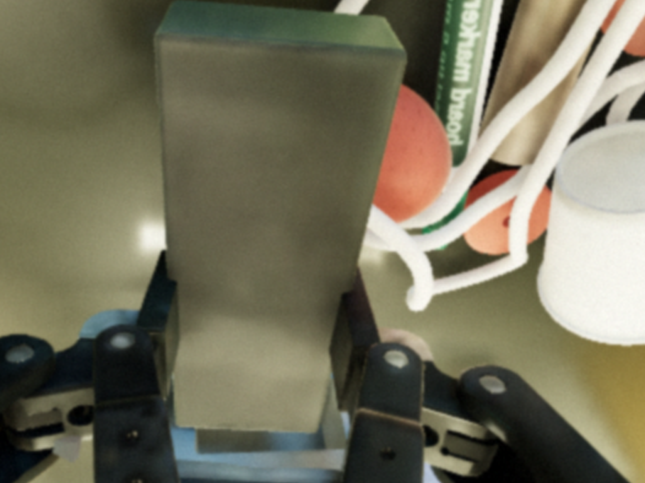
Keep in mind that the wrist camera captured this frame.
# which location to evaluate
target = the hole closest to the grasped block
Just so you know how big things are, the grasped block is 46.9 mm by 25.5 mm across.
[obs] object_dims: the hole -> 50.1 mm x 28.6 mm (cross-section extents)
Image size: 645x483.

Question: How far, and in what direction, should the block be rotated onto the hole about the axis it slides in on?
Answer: 5 degrees counterclockwise
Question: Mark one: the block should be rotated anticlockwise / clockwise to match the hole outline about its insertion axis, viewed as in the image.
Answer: anticlockwise
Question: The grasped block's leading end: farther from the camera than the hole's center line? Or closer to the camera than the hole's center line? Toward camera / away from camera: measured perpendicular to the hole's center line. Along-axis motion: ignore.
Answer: farther
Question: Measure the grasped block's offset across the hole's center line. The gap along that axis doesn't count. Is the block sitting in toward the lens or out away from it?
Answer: out
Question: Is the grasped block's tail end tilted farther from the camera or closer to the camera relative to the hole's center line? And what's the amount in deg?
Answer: 4° farther
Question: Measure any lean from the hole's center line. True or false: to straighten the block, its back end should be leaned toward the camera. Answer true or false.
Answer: true
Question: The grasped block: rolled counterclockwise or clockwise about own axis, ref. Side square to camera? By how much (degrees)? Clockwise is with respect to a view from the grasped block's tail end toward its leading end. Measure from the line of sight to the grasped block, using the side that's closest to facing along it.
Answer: 3° counterclockwise
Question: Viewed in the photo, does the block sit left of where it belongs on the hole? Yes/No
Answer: Yes
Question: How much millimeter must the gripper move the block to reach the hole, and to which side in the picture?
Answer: 7.7 mm to the right
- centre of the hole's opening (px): (269, 413)
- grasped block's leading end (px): (247, 400)
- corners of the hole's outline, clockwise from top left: (196, 379), (333, 377), (348, 449), (194, 454)
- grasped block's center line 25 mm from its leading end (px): (252, 351)
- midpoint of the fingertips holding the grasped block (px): (258, 284)
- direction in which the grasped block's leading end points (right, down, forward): [-0.08, 0.76, 0.65]
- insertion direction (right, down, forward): [-0.07, 0.71, 0.70]
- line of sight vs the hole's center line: 32°
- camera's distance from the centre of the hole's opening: 18.9 cm
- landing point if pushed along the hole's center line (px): (247, 402)
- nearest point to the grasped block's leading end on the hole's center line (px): (269, 411)
